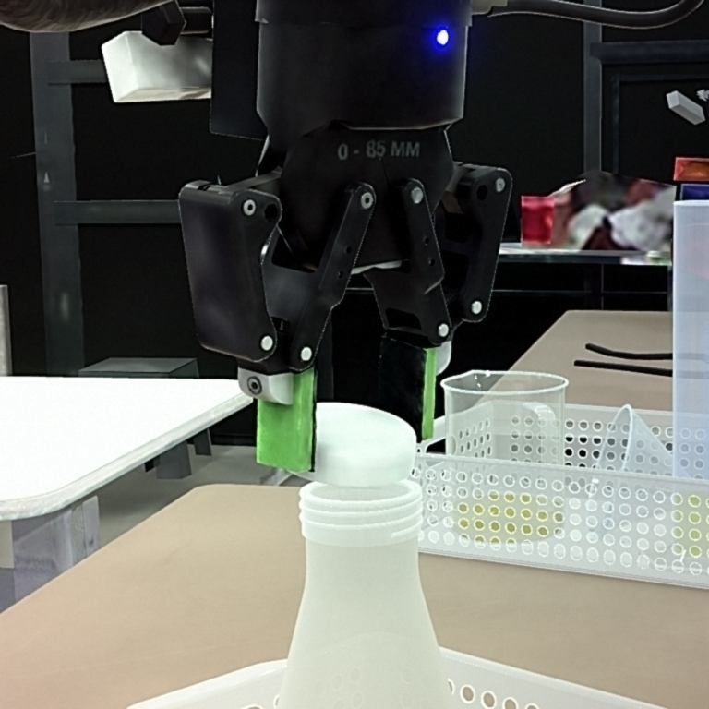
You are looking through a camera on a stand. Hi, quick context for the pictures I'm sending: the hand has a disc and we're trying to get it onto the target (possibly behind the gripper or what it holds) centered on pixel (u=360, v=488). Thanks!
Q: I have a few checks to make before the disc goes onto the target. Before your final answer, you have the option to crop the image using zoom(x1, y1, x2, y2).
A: zoom(200, 350, 450, 600)
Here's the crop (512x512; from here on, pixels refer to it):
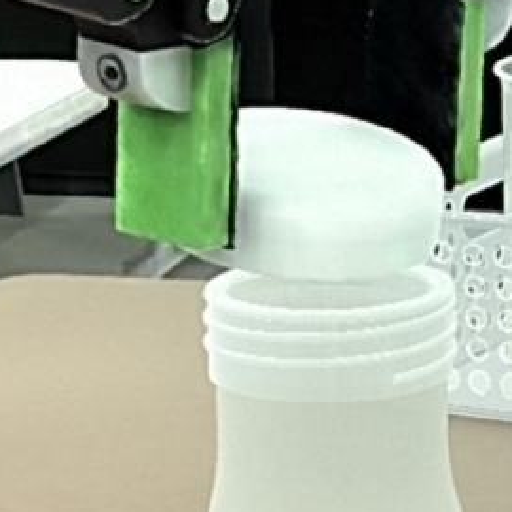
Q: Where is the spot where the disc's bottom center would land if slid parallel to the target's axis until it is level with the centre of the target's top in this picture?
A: (294, 270)
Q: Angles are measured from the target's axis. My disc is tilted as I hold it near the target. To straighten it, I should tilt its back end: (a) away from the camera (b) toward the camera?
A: a
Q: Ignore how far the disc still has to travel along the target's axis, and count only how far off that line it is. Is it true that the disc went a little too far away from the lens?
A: Yes
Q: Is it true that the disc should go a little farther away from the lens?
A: No
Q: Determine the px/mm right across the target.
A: 5.6
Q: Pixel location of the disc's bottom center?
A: (293, 227)
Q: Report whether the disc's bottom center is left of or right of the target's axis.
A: left
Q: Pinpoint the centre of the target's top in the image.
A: (329, 283)
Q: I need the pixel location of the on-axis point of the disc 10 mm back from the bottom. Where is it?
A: (299, 176)
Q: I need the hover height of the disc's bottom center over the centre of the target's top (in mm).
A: 8.2 mm
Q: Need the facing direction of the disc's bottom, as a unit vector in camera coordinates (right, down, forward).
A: [-0.11, 0.95, 0.30]
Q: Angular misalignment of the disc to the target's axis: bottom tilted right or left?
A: left
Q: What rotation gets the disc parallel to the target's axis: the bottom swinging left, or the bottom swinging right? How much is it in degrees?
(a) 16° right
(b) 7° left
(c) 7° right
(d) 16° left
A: c
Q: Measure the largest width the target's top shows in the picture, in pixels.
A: 251 px
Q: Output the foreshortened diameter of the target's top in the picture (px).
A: 58 px
